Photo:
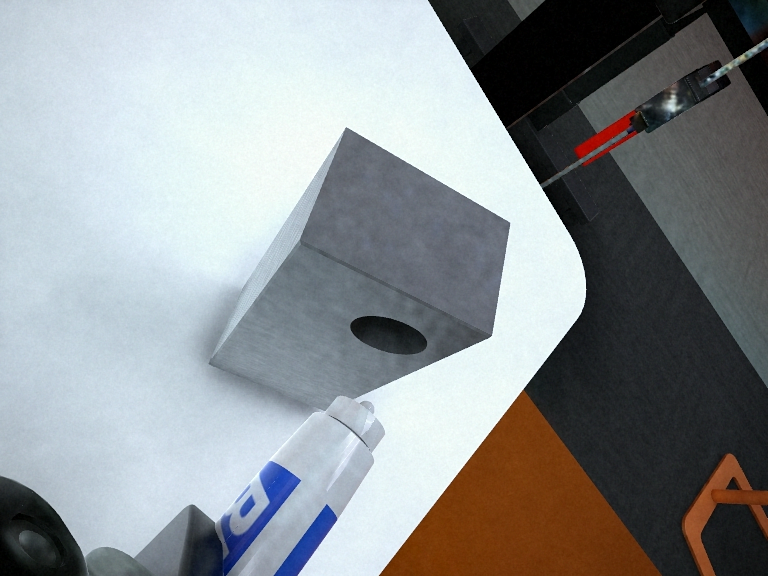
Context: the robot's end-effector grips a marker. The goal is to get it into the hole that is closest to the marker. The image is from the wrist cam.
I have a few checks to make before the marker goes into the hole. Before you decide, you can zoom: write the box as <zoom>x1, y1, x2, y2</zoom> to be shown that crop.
<zoom>90, 146, 520, 576</zoom>
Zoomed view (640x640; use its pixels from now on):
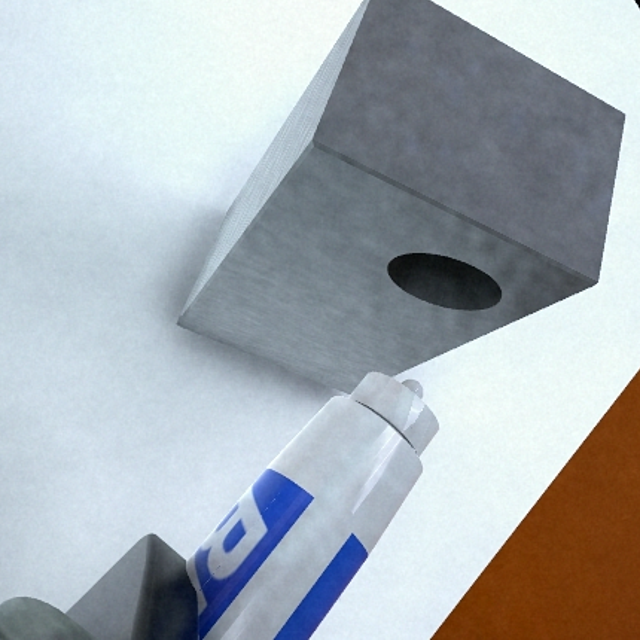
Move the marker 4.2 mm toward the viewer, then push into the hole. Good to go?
Not yet. That move goes the wrong way. Tilt the marker's back end 22 degrees to the right and 4 degrees away from the viewer, pivoting on its leading end. Move the marker 4.2 mm away from the viewer. Then push it straight in.
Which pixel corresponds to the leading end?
x=418, y=382
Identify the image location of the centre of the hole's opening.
x=444, y=283
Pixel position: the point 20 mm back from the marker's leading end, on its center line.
x=326, y=500
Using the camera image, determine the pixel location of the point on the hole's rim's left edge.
x=387, y=267
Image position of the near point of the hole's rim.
x=451, y=257
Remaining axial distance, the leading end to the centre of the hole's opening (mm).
17.8 mm
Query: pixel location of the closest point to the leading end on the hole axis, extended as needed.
x=414, y=390
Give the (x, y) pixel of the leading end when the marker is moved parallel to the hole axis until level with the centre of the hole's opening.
x=448, y=272
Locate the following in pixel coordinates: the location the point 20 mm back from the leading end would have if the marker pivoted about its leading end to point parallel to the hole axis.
x=378, y=529
